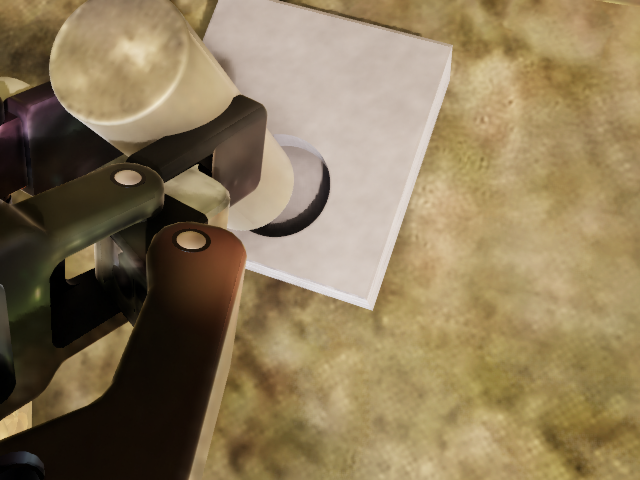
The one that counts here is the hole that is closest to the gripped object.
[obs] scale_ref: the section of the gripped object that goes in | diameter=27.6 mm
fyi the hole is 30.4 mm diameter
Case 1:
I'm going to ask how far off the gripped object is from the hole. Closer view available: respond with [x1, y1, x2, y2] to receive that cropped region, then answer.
[90, 0, 400, 310]
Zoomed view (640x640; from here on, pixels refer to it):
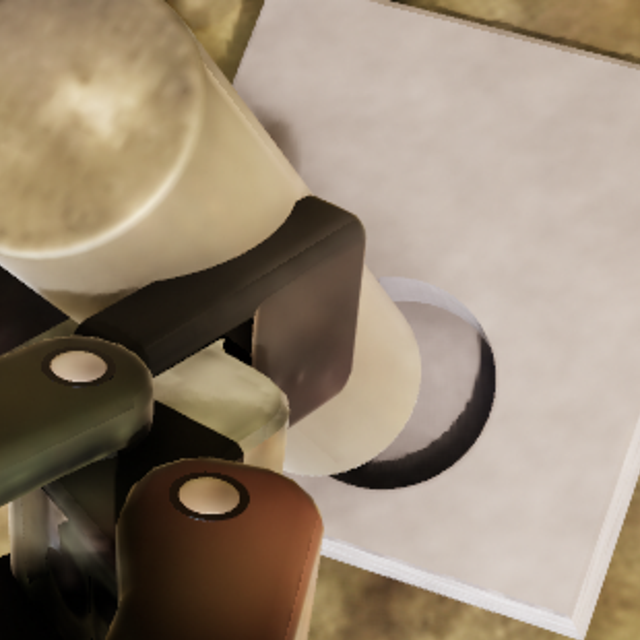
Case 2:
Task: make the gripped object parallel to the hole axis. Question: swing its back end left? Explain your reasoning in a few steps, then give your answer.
Leading end at (323, 378)
50 mm back along its center line: (177, 234)
If it were straight, that would be at (213, 244)
The difference has a component of 36.8 px left
At about 9.33 px/mm, that's 36.8 / 9.33 = 3.9 mm
Its back end leans asin(3.9 / 50) = 4° that way, so its leading end points right
=> no
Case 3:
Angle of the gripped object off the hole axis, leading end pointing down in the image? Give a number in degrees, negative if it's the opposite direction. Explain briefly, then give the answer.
Leading end at (323, 378)
50 mm back along its center line: (177, 234)
If it were straight, that would be at (213, 244)
The difference has a component of 12.0 px up in the image
At about 9.1 px/mm, that's 12.0 / 9.1 = 1.3 mm
Its back end leans asin(1.3 / 50) = 1° that way, so its leading end points down in the image
=> 1
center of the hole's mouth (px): (385, 381)
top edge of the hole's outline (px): (387, 276)
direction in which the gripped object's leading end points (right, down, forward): [0.21, 0.23, 0.95]
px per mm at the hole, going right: 7.2
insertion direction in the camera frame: [0.13, 0.21, 0.97]
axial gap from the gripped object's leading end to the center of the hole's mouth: 4.3 mm
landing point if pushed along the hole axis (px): (330, 387)
